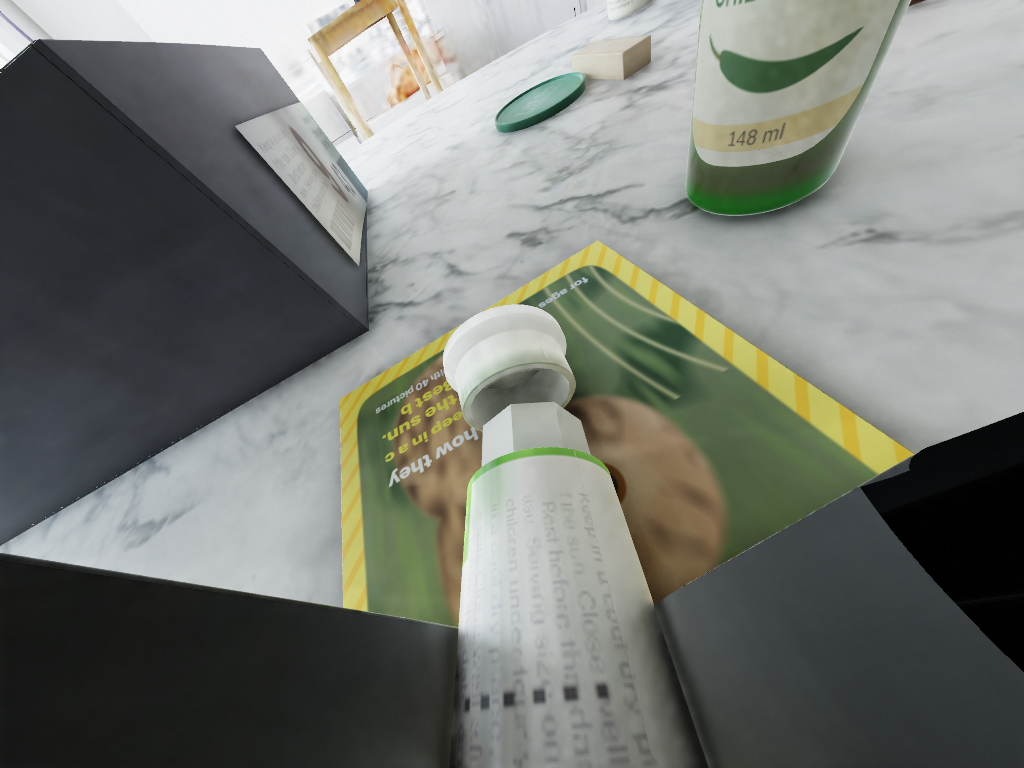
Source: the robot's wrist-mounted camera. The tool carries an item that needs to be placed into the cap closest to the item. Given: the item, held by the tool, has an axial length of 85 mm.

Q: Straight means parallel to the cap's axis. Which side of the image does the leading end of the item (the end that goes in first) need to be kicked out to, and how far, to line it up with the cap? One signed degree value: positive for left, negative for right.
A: 9.0°
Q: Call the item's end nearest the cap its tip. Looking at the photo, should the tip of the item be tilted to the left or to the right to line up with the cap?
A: To the left.
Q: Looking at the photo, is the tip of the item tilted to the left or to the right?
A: To the right.
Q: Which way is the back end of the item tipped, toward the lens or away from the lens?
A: Toward the lens
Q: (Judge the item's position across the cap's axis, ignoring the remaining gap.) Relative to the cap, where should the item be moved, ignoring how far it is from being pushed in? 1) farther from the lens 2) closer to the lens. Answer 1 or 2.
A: 2
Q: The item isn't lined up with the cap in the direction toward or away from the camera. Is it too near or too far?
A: Too far
